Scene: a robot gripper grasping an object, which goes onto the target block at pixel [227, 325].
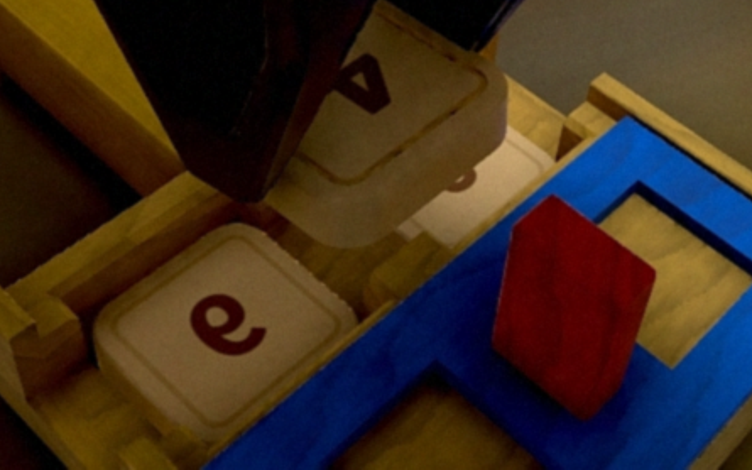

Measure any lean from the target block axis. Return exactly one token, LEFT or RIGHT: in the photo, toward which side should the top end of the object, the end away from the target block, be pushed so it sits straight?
RIGHT

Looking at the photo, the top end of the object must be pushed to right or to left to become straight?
right

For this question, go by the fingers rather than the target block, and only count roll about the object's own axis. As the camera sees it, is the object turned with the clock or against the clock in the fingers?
against

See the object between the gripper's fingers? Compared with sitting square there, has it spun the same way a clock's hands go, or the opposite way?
It has spun the opposite way to a clock's hands, by 2°.

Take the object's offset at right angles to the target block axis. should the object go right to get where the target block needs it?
no

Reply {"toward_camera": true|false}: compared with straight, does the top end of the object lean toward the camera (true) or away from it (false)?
{"toward_camera": false}
